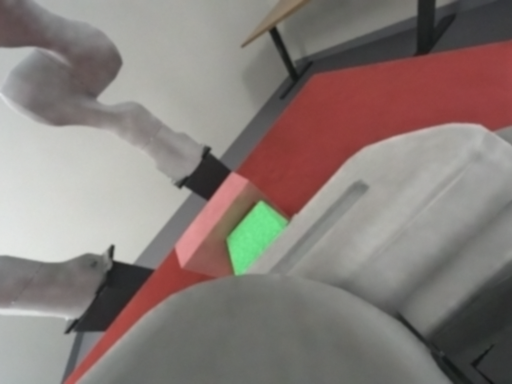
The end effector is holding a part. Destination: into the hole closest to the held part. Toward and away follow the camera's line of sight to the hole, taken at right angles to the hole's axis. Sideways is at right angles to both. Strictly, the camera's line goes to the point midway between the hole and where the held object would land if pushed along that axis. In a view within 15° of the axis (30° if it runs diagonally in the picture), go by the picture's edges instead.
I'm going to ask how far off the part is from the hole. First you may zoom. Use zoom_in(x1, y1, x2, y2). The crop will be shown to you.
zoom_in(200, 160, 310, 270)
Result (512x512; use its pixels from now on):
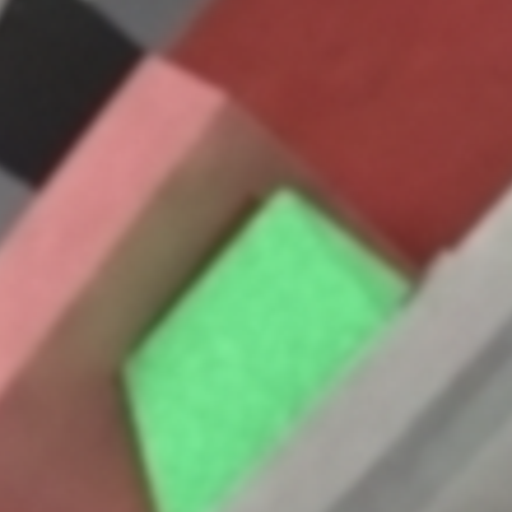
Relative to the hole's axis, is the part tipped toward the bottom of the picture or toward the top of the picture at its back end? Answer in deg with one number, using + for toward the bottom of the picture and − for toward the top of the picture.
13
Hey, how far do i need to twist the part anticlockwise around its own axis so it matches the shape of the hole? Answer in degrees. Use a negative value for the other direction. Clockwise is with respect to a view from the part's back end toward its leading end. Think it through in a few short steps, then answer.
Across its leading end, its midline runs from (208, 413) to (360, 247)
Matched to the hole, that would run from (205, 411) to (362, 249)
So it's rolled about 2° anticlockwise
So: -2
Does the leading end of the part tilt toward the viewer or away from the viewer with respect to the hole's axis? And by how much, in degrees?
Away, 9°
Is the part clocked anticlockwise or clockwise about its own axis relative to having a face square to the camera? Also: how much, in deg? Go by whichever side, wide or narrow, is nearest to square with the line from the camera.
Anticlockwise, 21°
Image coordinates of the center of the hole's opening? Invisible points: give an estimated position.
(253, 327)
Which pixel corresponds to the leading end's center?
(283, 331)
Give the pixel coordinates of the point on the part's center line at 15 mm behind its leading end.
(305, 369)
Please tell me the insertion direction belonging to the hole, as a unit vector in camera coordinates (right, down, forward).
[-0.55, -0.32, 0.77]
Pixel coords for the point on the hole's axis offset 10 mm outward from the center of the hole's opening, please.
(275, 347)
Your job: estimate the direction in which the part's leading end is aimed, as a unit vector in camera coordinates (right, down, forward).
[-0.31, -0.38, 0.87]
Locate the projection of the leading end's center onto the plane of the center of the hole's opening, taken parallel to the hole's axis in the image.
(259, 310)
